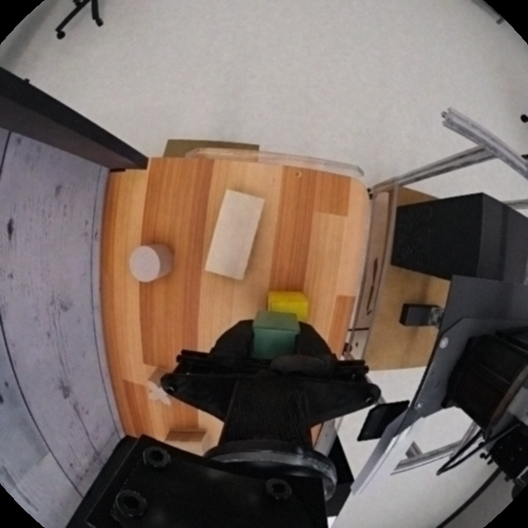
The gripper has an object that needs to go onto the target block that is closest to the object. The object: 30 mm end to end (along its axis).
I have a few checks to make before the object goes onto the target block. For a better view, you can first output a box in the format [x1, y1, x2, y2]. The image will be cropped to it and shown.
[220, 260, 330, 370]
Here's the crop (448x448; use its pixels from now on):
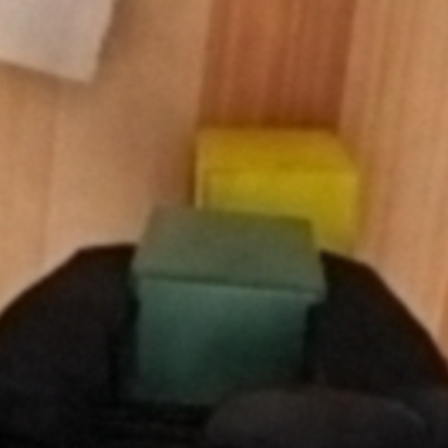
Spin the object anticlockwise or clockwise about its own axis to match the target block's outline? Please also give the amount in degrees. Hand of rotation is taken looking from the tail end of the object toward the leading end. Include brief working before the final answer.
Across its leading end, its midline runs from (142, 275) to (304, 291)
Matched to the target block, that would run from (142, 280) to (304, 286)
So it's rolled about 4° clockwise
Answer: 4° anticlockwise
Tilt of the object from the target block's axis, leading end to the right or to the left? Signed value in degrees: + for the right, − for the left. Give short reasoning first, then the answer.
Leading end at (223, 283)
20 mm back along its center line: (220, 336)
If it were straight, that would be at (230, 333)
The difference has a component of 10.9 px to the left
At about 6.54 px/mm, that's 10.9 / 6.54 = 1.7 mm
Its tail end leans asin(1.7 / 20) = 5° that way, so its leading end points to the right
Answer: 5
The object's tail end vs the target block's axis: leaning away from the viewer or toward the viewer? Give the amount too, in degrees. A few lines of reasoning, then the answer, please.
If it were straight, the object would be seen about 23° from end-on
It's seen about 24° from end-on
Its tail end leans 24 - 23 = 1° away from the viewer, so its leading end points toward the viewer
Answer: 1° away
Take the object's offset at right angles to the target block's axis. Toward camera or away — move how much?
1.2 mm toward the camera.
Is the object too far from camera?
Yes
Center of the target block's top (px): (279, 242)
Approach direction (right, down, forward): [-0.01, -0.12, 0.99]
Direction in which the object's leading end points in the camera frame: [0.07, -0.14, 0.99]
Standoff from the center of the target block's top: 10.2 mm
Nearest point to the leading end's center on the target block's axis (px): (285, 262)
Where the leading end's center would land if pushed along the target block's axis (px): (220, 262)
